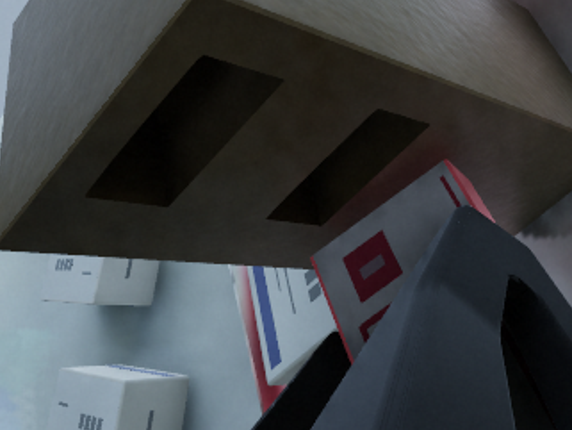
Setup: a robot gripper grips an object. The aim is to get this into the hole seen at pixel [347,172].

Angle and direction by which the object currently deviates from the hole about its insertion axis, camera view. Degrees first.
20° clockwise

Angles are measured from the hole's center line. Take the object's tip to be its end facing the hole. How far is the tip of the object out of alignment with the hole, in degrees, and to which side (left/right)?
6 degrees, left

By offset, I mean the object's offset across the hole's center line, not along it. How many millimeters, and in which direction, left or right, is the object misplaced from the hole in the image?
4.9 mm, right

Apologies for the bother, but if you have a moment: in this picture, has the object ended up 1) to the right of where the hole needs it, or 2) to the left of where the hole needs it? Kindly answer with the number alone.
1

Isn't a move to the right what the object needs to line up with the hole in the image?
No

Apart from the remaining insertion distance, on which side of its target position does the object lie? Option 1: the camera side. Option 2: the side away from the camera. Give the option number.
2

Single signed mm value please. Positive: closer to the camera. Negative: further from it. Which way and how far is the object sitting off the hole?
-13.0
